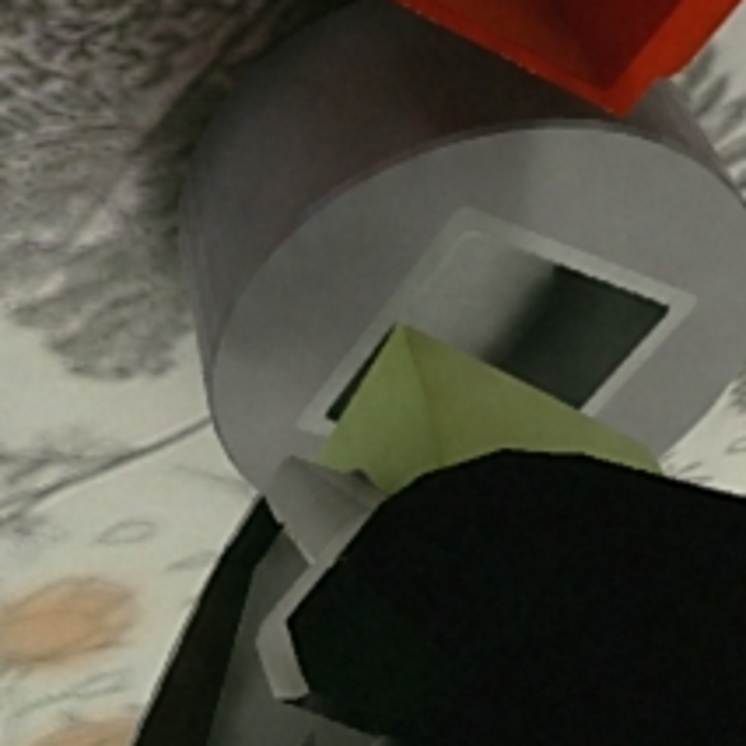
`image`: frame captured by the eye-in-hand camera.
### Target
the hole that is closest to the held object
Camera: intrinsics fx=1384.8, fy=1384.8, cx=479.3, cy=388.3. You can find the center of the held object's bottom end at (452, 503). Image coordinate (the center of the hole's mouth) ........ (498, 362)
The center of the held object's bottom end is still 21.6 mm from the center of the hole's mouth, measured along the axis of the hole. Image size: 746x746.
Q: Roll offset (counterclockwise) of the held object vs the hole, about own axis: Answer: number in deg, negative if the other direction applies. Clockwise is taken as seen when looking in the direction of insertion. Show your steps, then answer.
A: Across its leading end, its midline runs from (378, 616) to (530, 382)
Matched to the hole, that would run from (381, 617) to (527, 381)
So it's rolled about 1° clockwise
Answer: -1
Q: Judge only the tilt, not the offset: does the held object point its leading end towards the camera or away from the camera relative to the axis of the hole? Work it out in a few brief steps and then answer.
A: If it were straight, the held object would be seen about 53° from end-on
It's seen about 30° from end-on
Its back end leans 53 - 30 = 23° towards the camera, so its leading end points away from the camera
Answer: Away
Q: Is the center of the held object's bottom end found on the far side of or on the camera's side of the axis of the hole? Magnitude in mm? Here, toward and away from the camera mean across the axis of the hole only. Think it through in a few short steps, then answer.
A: Leading end at (452, 503), hole at (498, 362)
Gap along the axis ≈ 21.6 mm
Pushed straight in, it lands at (396, 328)
Its miss has a component of 66.3 px towards the camera
Scale that way ≈ 7.03 px/mm
Offset = 66.3 / 7.03 = 9.4 mm
Answer: 9.4 mm to the camera's side
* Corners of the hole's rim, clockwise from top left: (466, 228), (674, 307), (524, 472), (320, 418)
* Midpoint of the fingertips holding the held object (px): (527, 534)
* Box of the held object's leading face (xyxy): [249, 316, 651, 666]
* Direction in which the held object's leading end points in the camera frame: [-0.17, -0.41, 0.90]
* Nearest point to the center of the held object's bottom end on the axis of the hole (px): (562, 531)
